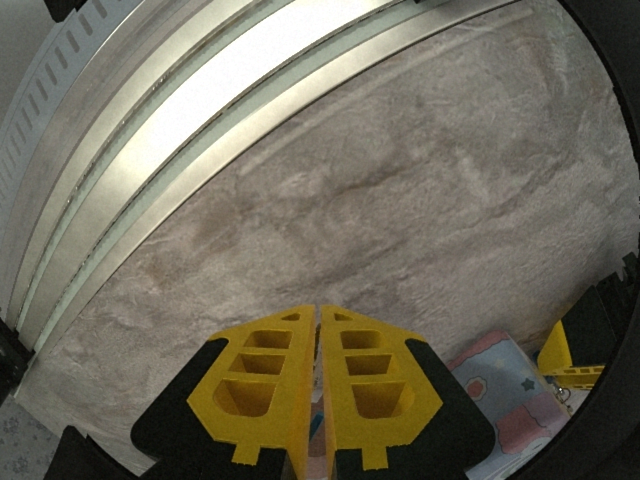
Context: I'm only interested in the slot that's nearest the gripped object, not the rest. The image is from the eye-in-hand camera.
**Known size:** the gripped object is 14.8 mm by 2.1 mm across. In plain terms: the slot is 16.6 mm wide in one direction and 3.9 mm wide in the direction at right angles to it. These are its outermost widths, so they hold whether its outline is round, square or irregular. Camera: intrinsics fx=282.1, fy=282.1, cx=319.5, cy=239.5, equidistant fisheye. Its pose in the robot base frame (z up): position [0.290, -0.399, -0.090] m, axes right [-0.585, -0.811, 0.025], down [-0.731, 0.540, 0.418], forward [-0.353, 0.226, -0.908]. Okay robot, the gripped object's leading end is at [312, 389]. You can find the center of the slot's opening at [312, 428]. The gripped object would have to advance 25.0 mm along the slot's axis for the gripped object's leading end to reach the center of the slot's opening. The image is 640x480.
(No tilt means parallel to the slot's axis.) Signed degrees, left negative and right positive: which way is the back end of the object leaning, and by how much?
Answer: +7°

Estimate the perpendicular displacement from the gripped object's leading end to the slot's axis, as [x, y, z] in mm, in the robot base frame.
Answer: [0.4, 0.5, 5.7]

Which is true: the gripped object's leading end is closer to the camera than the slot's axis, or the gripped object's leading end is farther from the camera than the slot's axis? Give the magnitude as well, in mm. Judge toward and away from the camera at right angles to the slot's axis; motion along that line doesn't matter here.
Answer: Farther, 5.7 mm

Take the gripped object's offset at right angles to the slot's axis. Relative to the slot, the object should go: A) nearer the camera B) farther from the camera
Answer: A

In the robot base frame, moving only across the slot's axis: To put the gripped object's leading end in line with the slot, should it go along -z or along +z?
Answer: +z

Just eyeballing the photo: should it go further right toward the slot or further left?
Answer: It should go further left.

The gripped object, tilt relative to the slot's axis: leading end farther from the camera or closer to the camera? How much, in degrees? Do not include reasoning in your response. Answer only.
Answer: Closer, 14 degrees

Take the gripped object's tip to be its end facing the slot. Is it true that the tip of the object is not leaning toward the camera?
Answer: No
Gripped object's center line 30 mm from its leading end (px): [320, 327]
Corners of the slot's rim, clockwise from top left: [316, 413], [324, 416], [308, 444], [300, 440]
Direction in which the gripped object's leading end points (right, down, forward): [-0.10, 0.98, 0.18]
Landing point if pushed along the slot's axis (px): [313, 418]
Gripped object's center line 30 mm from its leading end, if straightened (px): [311, 339]
